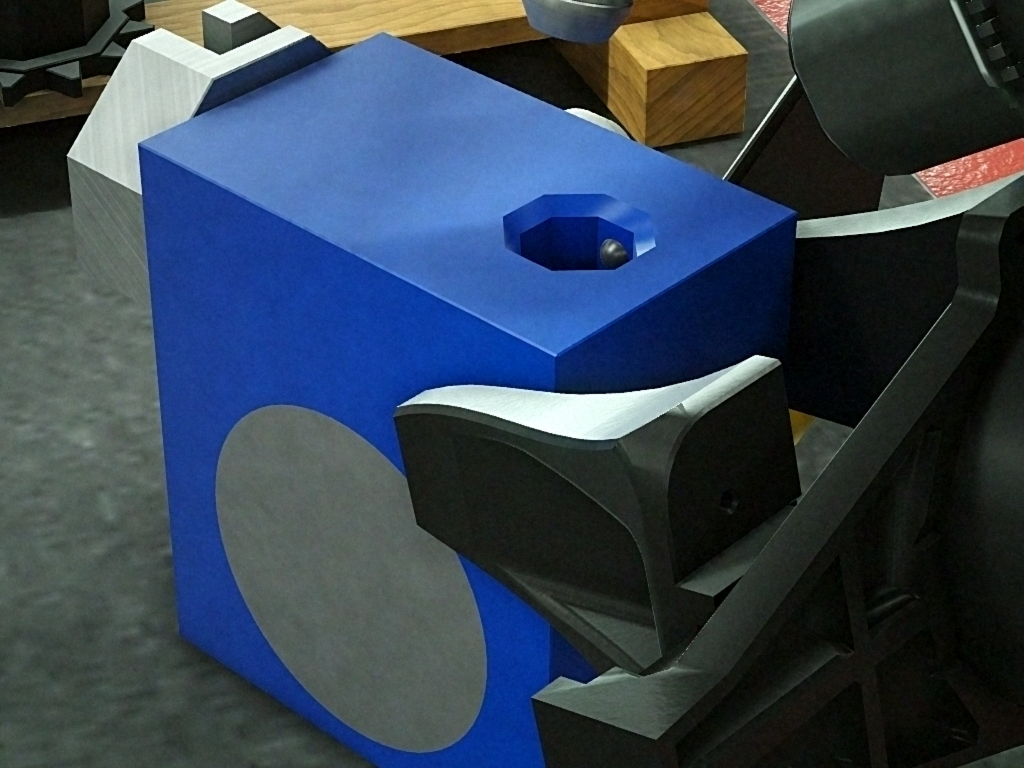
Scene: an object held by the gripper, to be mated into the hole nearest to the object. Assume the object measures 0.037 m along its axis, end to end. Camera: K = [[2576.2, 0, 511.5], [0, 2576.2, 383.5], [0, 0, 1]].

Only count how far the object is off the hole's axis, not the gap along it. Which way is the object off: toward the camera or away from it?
Toward the camera, 2 mm.

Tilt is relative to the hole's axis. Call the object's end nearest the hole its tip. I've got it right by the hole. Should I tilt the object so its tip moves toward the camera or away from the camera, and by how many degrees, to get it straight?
Tip away from the camera, 14°

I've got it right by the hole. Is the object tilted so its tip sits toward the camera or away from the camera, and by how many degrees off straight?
Tip toward the camera, 14°

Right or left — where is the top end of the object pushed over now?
It is pushed over to the right.

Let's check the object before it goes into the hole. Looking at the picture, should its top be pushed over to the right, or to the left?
Left

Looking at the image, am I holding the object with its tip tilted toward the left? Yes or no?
Yes

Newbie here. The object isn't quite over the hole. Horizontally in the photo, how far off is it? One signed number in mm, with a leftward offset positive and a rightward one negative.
+2 mm
